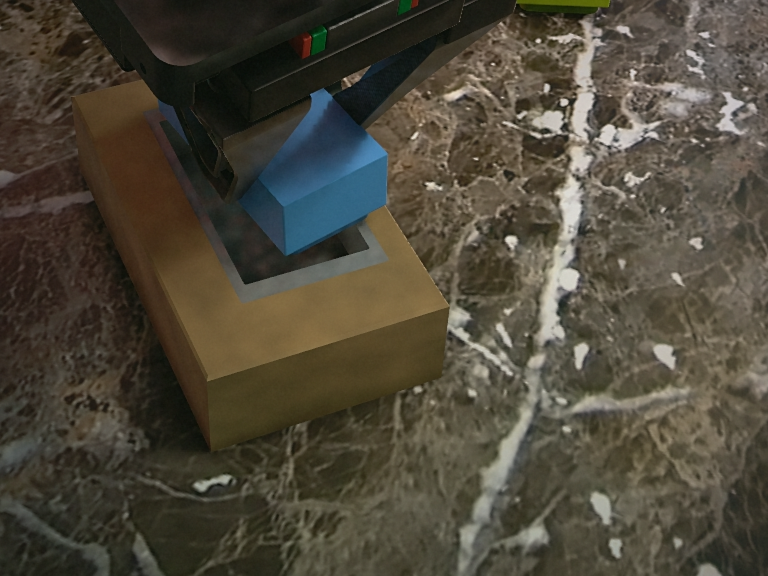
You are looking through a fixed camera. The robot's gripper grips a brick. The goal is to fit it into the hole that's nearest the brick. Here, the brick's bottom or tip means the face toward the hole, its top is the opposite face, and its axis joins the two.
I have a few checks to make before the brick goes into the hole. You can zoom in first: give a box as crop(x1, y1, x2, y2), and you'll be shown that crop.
crop(90, 0, 450, 360)
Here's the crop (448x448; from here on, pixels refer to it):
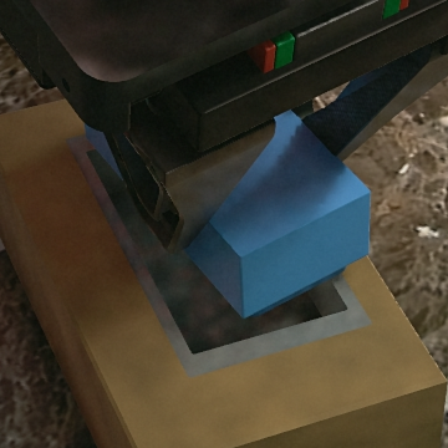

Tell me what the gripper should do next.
Tilt the brick's top 2 degrees to the right and 4 degrees further from the camera, pivoting on its bottom. Turn it 11 degrees clockwise, as seen from its top. Move the brick 3 mm to the left and 3 mm nearer to the camera. Then guide it straight in.

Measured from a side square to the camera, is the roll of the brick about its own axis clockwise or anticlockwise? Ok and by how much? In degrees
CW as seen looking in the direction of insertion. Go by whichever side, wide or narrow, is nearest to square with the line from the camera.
30 degrees anticlockwise
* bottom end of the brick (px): [224, 210]
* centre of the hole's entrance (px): [212, 227]
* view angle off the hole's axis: 47 degrees
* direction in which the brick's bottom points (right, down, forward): [-0.02, 0.63, 0.78]
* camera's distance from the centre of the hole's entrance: 41.1 cm
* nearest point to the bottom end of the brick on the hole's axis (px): [212, 221]
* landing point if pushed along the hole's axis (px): [225, 216]
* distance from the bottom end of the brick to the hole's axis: 4 mm
